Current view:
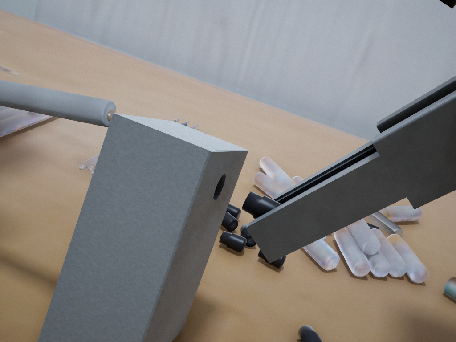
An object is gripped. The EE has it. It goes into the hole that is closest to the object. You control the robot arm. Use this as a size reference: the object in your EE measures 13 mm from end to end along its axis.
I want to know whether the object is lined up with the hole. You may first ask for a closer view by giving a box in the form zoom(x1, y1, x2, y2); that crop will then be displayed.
zoom(190, 150, 290, 250)
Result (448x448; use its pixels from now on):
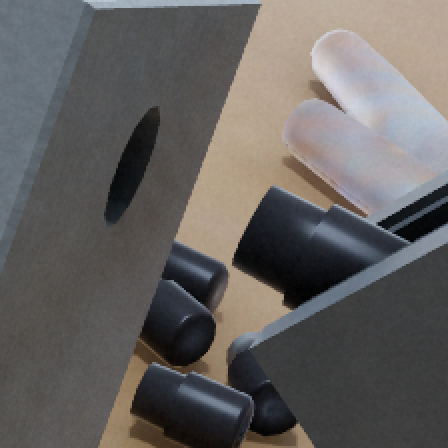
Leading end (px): [253, 225]
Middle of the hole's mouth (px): [132, 166]
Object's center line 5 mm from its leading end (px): [315, 257]
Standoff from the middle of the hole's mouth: 9.8 mm
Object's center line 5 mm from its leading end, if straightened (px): [317, 251]
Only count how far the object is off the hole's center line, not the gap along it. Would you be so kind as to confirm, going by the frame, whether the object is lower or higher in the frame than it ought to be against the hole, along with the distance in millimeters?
Lower, 0.7 mm
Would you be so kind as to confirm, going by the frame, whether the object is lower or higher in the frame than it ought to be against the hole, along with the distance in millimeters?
Lower, 0.7 mm
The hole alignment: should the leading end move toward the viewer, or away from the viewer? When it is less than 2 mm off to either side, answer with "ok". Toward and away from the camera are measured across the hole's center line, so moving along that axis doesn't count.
ok
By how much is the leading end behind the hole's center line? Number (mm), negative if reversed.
-0.3
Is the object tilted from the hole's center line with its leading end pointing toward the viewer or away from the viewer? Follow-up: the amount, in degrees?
3° toward
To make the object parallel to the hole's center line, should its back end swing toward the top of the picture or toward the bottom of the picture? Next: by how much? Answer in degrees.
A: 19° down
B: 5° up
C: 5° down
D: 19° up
B
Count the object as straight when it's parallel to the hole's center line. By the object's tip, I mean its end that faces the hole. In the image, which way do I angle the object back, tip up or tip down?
Tip down
